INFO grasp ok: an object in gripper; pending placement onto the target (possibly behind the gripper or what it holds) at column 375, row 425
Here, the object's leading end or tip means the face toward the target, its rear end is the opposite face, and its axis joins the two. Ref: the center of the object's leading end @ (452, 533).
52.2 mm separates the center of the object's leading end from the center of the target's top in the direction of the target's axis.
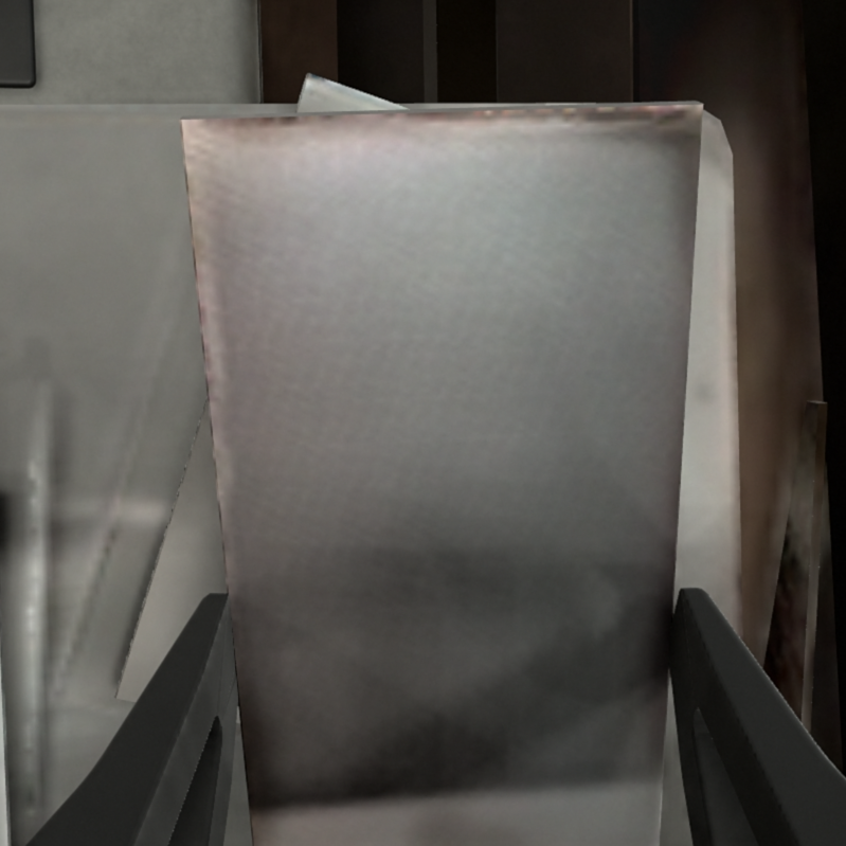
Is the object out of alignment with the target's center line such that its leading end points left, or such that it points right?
Right

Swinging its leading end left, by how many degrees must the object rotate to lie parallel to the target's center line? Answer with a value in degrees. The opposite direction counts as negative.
9

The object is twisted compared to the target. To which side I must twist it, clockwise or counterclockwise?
Clockwise

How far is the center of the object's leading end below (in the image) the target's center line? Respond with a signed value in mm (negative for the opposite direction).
8

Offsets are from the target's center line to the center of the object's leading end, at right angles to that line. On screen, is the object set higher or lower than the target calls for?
lower

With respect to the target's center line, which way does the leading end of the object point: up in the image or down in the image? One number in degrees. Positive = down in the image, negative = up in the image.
-18

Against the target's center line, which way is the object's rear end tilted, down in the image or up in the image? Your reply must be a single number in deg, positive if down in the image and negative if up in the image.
18

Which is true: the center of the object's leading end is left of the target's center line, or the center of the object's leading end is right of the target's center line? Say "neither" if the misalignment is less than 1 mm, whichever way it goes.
Right
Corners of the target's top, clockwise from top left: (306, 70), (612, 179), (441, 765), (111, 699)
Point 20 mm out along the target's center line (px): (396, 441)
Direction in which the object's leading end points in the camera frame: [-0.08, -0.32, 0.94]
